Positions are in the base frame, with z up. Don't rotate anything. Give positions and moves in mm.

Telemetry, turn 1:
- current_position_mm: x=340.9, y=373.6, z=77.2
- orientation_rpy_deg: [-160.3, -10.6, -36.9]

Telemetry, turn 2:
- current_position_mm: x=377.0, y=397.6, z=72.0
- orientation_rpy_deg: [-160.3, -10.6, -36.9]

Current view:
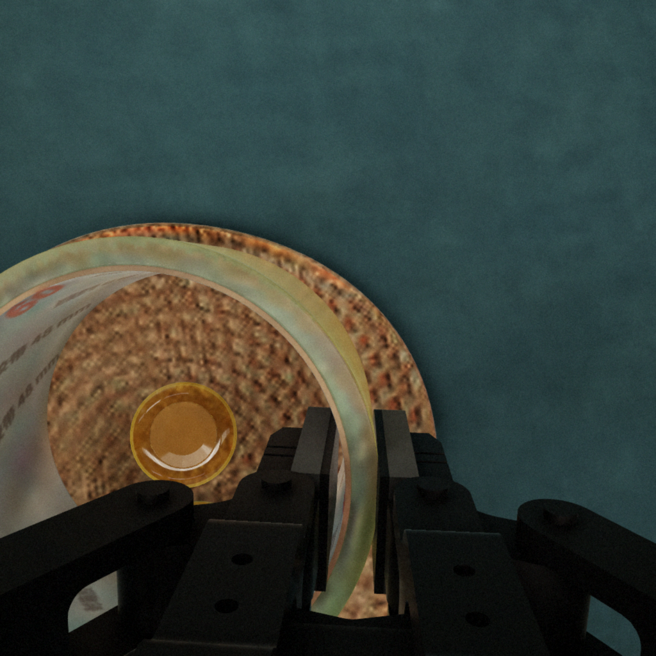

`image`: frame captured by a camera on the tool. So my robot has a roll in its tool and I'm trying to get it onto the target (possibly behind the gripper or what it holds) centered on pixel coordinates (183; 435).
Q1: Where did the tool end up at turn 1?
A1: x=340.9, y=373.6, z=77.2
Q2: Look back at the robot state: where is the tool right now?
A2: x=377.0, y=397.6, z=72.0
